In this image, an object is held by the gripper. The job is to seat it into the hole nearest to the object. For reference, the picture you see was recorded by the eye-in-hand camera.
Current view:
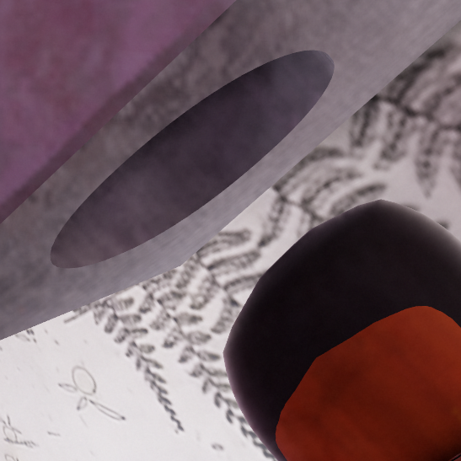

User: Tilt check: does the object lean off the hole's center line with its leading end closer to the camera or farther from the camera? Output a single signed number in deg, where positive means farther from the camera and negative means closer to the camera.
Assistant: -0.5
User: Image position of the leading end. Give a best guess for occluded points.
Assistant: (286, 253)
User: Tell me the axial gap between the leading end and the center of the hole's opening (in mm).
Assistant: 9.6
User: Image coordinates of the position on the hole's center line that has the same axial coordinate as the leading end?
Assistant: (283, 254)
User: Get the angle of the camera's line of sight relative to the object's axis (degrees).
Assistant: 87.3
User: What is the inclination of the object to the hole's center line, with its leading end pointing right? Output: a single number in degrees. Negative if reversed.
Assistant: -4.7
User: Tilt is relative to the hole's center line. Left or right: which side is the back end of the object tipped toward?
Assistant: Right
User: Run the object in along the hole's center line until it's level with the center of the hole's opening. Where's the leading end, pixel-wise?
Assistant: (212, 164)
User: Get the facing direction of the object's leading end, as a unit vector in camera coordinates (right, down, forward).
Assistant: [-0.70, -0.71, 0.01]
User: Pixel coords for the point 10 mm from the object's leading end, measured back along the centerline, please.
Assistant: (371, 340)
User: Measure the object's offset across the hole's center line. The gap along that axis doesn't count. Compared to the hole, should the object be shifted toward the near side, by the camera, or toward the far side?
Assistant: Toward the near side, 1.7 mm.
